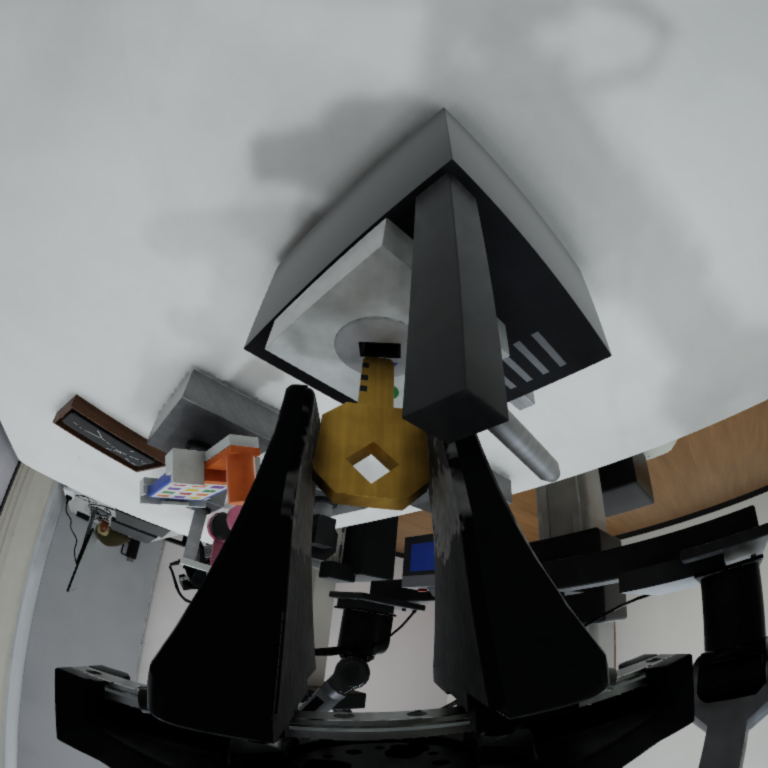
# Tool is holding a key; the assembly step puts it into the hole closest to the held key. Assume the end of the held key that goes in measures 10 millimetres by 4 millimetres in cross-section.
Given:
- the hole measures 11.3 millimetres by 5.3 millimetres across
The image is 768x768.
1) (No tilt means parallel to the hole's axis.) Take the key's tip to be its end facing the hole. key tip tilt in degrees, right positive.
-2
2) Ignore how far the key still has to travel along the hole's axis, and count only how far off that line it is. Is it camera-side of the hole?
No.
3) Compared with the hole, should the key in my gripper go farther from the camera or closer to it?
It should go closer to the camera.
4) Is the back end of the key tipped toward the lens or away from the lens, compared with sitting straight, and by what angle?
Toward the lens, 15°
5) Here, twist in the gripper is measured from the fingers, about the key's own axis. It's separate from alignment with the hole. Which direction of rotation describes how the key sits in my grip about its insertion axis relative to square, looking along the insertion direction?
Clockwise
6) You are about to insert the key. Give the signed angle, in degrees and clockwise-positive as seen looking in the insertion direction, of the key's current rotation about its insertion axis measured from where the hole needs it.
+9°
